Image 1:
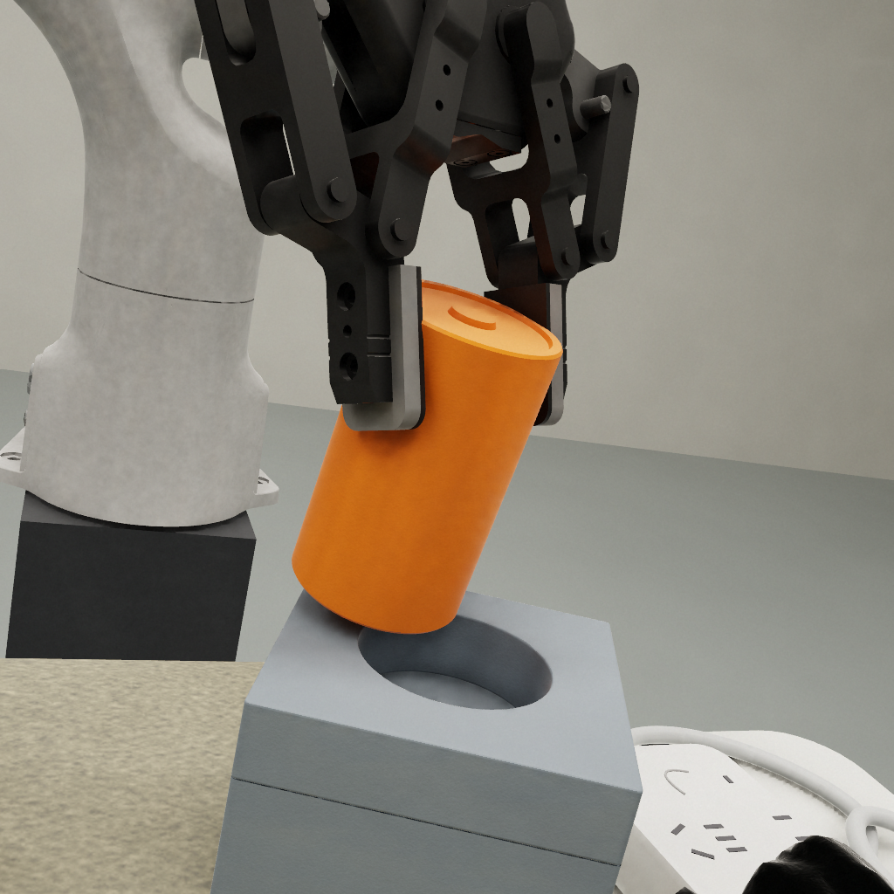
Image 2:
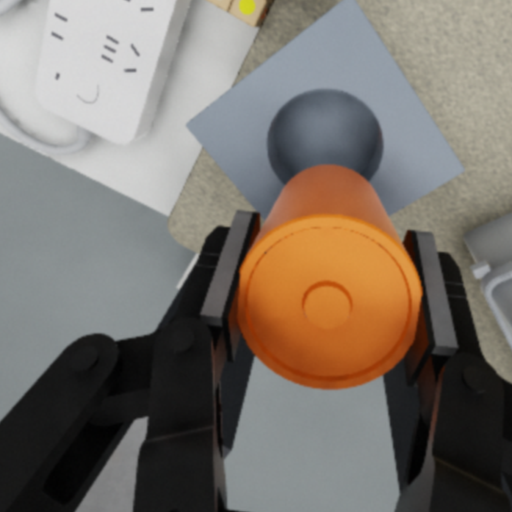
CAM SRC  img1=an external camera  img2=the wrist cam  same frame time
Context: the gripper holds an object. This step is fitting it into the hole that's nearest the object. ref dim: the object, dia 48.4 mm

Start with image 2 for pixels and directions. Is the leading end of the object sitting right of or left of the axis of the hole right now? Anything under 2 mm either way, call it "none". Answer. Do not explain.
right

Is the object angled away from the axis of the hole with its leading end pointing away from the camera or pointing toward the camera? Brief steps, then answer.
Leading end at [328, 216]
50 mm back along its center line: [327, 259]
If it were straight, that would be at [326, 282]
The difference has a component of 22.0 px toward the camera
At about 2.56 px/mm, that's 22.0 / 2.56 = 8.6 mm
Its tail end leans asin(8.6 / 50) = 10° that way, so its leading end points away from the camera
=> away

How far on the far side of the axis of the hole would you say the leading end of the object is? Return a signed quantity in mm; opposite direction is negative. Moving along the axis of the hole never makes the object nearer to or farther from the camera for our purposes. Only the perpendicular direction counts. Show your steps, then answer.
Image 2: leading end at [328, 216], hole at [324, 147]
Image 1: leading end at [375, 582], hole at [455, 655]
Let g be the gap along the axis, d the offset away from image 2's camera, and s the offset to the right in image 2
s ≈ 3.2 mm
In image 2 it looks 31.2 mm out along the axis: 0.28 g + 0.96 d - 0.03 s = 31.2
In image 1 it looks 14.3 mm out along the axis: 0.9 g + 0.25 d - 0.36 s = 14.3
Solving: g = 8.8 mm, d = 30.0 mm
=> +30.0

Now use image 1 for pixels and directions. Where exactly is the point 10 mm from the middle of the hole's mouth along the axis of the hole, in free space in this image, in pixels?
[463, 621]

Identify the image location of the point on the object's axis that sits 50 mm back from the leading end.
[433, 423]

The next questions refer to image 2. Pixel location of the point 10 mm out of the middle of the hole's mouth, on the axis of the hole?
[323, 154]

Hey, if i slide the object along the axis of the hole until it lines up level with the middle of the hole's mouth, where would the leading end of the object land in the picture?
[328, 208]

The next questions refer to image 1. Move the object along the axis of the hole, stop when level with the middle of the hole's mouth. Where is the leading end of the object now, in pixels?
[369, 610]
